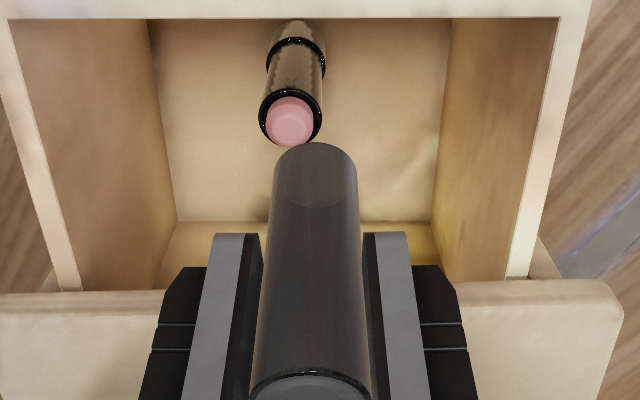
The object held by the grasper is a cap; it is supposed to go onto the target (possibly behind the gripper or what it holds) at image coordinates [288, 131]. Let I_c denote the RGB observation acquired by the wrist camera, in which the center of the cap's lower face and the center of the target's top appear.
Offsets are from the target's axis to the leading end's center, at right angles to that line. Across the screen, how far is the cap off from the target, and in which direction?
6.5 mm to the right
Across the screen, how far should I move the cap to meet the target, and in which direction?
6.5 mm to the left
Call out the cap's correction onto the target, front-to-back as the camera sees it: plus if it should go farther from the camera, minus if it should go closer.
-4.5 mm
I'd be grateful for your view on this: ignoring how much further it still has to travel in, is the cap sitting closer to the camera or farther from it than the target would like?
farther
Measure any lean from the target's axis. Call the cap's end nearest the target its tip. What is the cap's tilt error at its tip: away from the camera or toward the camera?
The tip is off by 7° toward the camera.
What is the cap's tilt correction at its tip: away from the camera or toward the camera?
The tip needs 7° away from the camera.
